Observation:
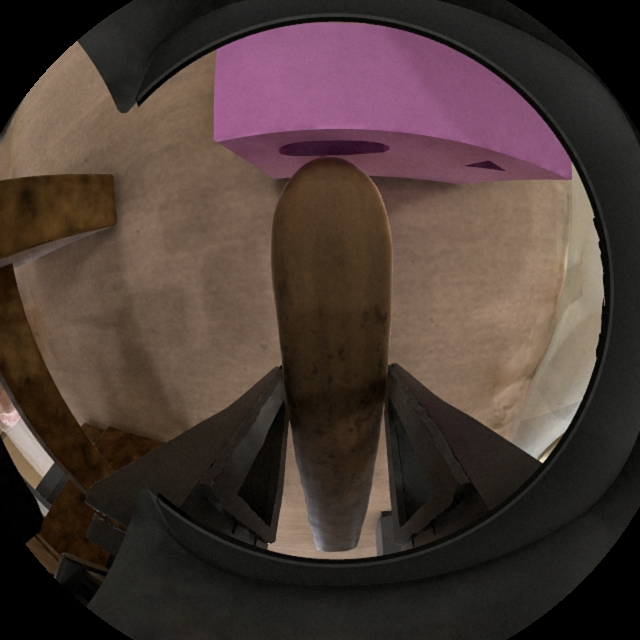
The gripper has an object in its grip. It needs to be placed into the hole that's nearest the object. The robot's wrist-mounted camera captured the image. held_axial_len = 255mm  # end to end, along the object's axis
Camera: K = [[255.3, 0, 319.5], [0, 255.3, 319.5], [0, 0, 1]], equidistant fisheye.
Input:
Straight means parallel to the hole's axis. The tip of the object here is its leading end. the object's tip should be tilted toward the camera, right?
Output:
yes
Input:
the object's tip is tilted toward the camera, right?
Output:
no
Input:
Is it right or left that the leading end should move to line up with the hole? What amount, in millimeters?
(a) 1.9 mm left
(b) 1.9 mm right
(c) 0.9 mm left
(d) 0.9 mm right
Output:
b
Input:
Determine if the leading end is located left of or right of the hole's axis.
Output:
Left
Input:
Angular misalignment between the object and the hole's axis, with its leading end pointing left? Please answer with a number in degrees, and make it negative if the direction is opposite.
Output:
0
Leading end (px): (327, 157)
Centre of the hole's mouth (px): (333, 148)
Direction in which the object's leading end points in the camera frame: [-0.04, -0.93, -0.36]
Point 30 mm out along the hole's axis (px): (337, 244)
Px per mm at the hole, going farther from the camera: 0.8
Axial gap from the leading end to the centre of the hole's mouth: 2.4 mm
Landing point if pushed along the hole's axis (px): (327, 150)
